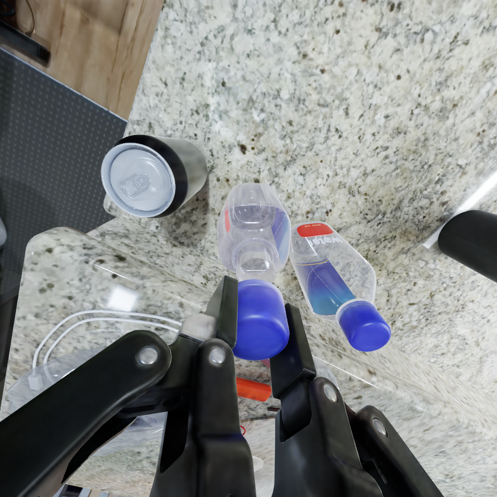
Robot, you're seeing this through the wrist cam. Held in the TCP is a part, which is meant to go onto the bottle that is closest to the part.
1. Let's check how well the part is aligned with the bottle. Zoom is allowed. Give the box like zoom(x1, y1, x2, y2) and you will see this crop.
zoom(170, 240, 300, 370)
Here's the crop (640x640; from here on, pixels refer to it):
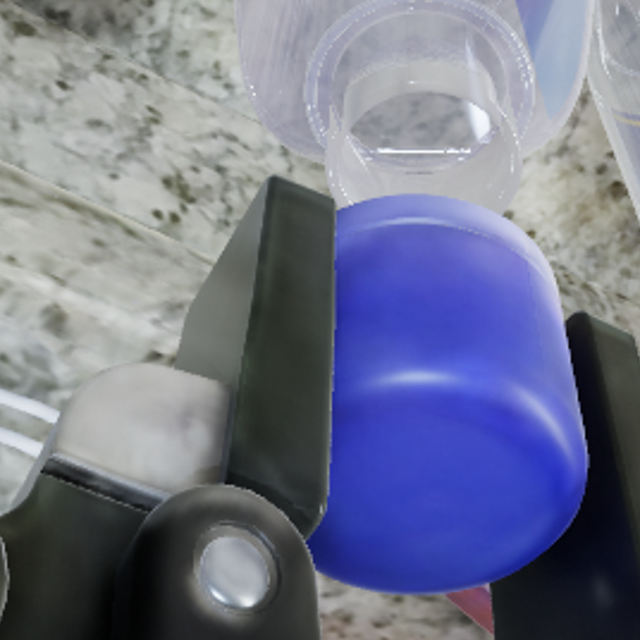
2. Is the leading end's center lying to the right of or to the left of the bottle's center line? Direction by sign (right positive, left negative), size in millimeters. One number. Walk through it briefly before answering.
Leading end at [411, 309], bottle at [424, 166]
Gap along the axis ≈ 27.3 mm
Pushed straight on, it lands at [406, 170]
Its miss has a component of 17.6 px left
Scale that way ≈ 7.83 px/mm
Offset = 17.6 / 7.83 = 2.2 mm
Answer: -2.2
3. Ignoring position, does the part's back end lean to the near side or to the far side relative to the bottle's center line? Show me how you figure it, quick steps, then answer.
If it were straight, the part would be seen about 39° from end-on
It's seen about 43° from end-on
Its back end leans 43 - 39 = 4° to the far side, so its leading end points to the near side
Answer: Far side
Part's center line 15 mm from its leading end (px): [415, 423]
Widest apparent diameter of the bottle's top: 199 px
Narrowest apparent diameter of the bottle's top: 169 px
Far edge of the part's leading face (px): [417, 413]
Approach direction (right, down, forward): [0.00, -0.42, 0.91]
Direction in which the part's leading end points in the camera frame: [-0.01, -0.48, 0.88]
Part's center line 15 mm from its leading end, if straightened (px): [415, 415]
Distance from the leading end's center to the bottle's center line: 2.3 mm
